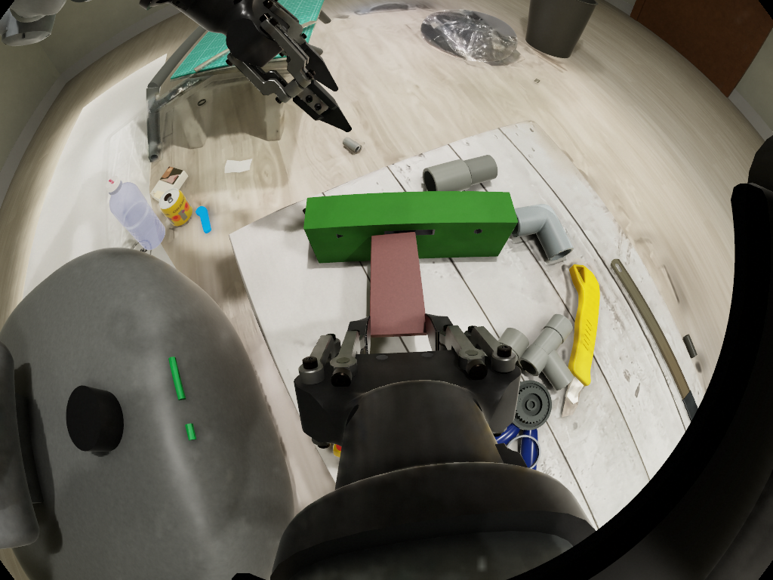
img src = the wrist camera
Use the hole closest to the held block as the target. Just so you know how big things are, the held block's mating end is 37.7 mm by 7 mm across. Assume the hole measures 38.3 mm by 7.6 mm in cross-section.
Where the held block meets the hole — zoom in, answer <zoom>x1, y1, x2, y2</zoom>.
<zoom>310, 200, 470, 360</zoom>
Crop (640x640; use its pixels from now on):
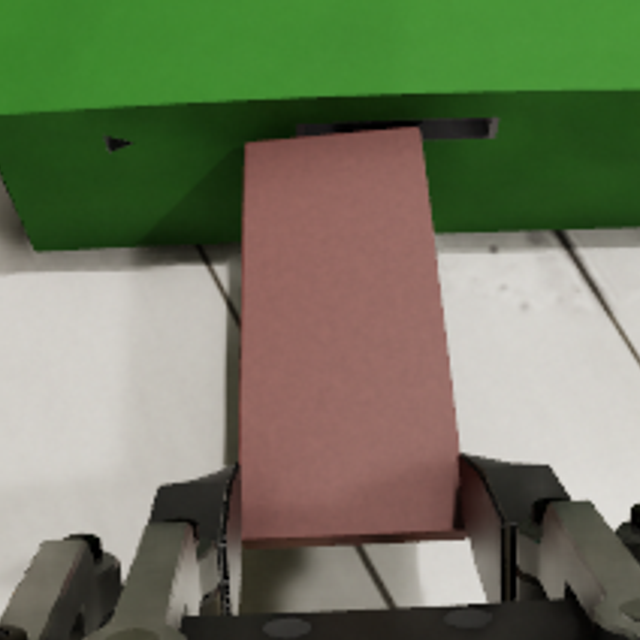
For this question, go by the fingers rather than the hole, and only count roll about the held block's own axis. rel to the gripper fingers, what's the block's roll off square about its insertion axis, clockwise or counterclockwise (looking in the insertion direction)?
counterclockwise
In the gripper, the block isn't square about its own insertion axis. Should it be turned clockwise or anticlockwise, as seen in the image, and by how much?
clockwise, 5.3°
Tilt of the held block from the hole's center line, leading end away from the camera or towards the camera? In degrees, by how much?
away, 1.5°
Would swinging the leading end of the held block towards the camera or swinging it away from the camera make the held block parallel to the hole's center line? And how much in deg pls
towards, 1.5°
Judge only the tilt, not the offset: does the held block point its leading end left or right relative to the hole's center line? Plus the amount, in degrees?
right, 0.1°
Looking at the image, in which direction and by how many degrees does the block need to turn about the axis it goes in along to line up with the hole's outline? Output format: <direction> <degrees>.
clockwise 5.2
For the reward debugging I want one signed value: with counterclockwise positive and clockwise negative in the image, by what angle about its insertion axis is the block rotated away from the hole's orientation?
5.2°
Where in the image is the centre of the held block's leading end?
(332, 141)
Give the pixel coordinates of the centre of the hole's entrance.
(397, 130)
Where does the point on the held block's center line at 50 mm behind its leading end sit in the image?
(344, 365)
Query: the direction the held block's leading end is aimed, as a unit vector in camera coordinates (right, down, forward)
[-0.03, -0.91, 0.40]
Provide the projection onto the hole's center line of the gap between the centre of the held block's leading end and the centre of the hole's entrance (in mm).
1.8 mm
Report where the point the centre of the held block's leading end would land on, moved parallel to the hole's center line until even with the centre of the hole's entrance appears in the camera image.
(332, 134)
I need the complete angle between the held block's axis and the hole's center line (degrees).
1.5°
